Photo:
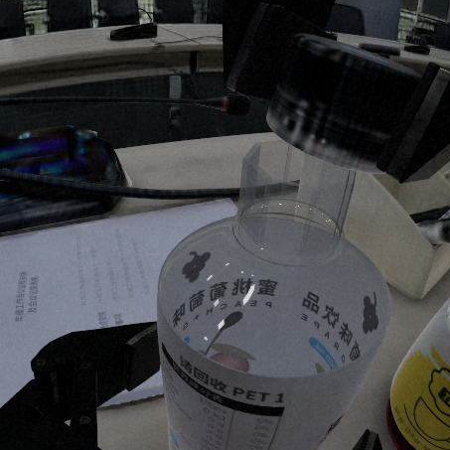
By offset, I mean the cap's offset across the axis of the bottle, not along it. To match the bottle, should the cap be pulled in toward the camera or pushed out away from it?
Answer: Pulled in

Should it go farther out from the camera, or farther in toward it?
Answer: Farther in toward the camera, 2.8 mm.

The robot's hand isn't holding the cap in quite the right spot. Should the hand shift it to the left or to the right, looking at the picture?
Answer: It should shift it to the left.

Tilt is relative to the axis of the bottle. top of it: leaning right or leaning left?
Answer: right

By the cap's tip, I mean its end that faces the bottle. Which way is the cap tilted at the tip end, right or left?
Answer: Left

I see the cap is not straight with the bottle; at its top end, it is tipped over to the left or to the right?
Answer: It is tipped to the right.
